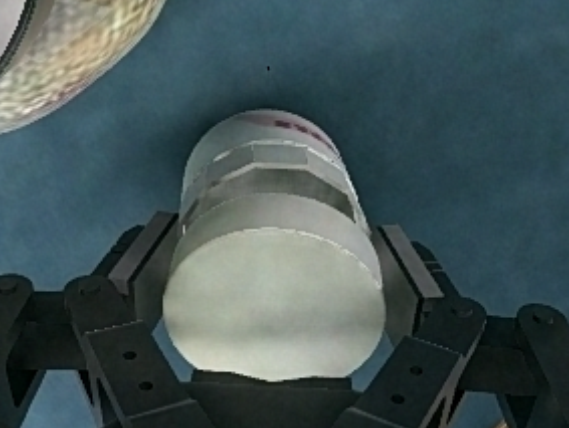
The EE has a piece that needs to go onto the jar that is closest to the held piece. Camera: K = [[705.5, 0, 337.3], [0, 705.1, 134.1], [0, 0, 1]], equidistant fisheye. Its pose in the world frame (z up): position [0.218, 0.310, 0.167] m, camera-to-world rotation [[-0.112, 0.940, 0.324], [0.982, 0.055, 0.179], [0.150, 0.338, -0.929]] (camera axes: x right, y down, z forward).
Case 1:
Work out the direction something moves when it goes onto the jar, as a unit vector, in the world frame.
[0.00, 0.00, -1.00]
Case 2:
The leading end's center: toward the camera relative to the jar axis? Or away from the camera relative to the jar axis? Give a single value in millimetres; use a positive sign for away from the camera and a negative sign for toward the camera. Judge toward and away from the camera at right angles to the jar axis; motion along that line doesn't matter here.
4.3
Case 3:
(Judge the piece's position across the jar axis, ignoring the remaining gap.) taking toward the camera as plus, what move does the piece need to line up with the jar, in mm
+4.3 mm
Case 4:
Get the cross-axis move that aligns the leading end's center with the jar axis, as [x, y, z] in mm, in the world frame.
[-4.4, -0.3, 0.0]
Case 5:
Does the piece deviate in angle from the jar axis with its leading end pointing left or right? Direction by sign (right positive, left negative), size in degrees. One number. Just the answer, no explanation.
7
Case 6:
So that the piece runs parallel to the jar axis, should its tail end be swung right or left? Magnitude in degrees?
Right, 7°
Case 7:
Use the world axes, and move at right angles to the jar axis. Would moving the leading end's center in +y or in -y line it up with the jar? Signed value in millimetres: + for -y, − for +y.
0.3
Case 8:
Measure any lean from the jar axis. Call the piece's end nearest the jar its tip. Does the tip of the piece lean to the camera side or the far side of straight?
It leans to the camera side, by 7°.
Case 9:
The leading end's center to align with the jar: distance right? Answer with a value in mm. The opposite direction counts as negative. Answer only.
0.6
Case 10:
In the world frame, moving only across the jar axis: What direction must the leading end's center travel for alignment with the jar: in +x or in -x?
-x
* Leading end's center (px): (275, 279)
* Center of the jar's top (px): (273, 252)
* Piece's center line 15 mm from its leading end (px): (273, 318)
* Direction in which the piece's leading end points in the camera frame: [-0.04, -0.46, 0.89]
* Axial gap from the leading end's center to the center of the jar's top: 6.8 mm
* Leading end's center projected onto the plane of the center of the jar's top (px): (273, 266)
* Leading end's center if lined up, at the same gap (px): (275, 265)
